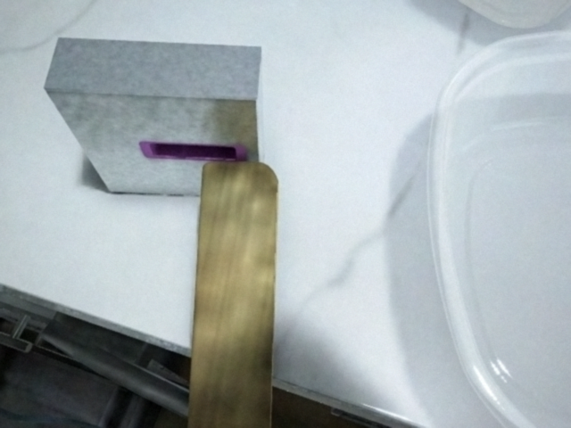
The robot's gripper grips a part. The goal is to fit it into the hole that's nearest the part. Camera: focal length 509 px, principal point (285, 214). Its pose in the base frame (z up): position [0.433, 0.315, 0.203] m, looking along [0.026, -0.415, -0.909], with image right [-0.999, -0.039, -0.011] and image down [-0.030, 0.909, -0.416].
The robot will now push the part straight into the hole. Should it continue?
No. Tilt the part's rear end 5.3° further from the camera, pivoting on its leading end. Twist it 4.5° anticlockwise, as seen from its rear end. Shift the part 0.0186 m to the left and 0.0016 m nearer to the camera. Then push it straight in.
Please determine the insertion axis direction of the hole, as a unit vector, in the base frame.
[0.00, -1.00, 0.00]
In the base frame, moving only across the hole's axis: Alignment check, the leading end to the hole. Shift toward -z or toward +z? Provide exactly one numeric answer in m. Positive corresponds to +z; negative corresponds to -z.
0.0050
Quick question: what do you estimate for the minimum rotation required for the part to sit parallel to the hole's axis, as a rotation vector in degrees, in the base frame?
[-5, 0, -1]
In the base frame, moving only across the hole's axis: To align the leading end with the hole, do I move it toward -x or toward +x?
+x
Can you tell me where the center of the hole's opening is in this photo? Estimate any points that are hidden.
(193, 152)
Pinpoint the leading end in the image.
(242, 164)
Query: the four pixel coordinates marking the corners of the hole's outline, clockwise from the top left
(148, 143), (235, 147), (237, 160), (154, 156)
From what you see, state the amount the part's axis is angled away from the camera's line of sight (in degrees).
55.0°
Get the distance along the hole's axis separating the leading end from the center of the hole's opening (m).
0.0018 m
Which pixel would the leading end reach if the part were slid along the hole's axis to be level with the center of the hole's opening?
(242, 160)
